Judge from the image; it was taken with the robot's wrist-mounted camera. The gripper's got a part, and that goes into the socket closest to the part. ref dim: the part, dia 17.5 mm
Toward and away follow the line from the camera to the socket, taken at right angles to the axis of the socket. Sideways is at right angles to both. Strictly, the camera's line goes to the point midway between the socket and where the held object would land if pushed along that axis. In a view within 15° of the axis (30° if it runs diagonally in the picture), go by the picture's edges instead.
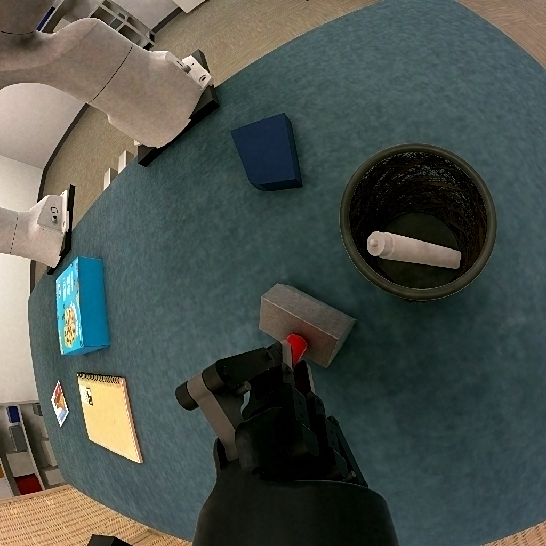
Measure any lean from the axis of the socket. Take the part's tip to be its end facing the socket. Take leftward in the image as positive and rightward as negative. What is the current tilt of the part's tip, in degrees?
6°

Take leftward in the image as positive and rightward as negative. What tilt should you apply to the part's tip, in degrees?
-6°

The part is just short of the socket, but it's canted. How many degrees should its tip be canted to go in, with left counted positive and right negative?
-6°
